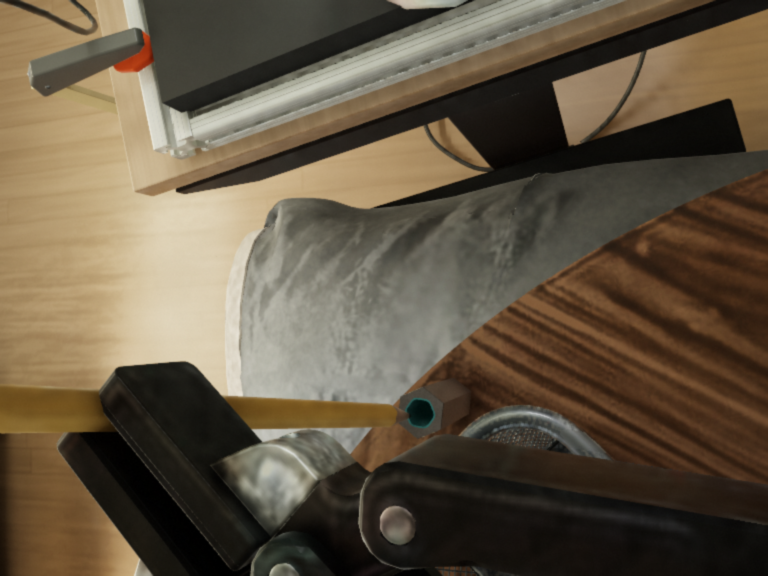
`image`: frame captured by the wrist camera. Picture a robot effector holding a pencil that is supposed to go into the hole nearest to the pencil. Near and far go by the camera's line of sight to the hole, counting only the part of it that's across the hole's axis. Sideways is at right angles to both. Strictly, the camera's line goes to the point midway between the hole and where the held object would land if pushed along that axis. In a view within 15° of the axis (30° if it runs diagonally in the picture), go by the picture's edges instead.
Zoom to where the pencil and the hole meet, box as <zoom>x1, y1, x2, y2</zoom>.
<zoom>360, 360, 460, 460</zoom>
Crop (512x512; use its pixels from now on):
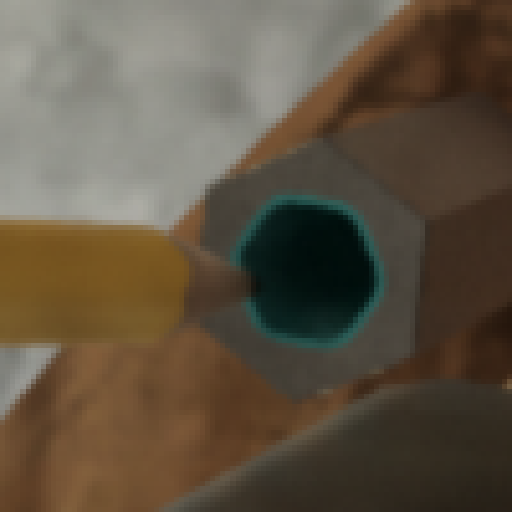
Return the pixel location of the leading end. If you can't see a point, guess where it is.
(256, 286)
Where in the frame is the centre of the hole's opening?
(307, 271)
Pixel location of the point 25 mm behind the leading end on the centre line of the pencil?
(80, 282)
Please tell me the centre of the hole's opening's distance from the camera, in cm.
23.3 cm
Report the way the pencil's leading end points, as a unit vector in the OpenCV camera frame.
[0.45, 0.17, 0.88]
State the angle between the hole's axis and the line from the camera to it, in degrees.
18°
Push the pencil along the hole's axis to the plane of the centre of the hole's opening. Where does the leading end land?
(271, 279)
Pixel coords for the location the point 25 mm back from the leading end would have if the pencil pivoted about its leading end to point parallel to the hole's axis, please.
(131, 338)
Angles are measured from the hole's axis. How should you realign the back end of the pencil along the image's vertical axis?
Tilt it down
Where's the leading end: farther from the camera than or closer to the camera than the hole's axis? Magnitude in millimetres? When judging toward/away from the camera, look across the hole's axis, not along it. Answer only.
farther, 2.5 mm
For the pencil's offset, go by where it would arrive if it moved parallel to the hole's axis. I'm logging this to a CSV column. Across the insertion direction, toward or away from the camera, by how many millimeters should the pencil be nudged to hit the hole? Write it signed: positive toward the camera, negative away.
2.5
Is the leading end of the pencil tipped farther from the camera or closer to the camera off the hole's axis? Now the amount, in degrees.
closer, 4°
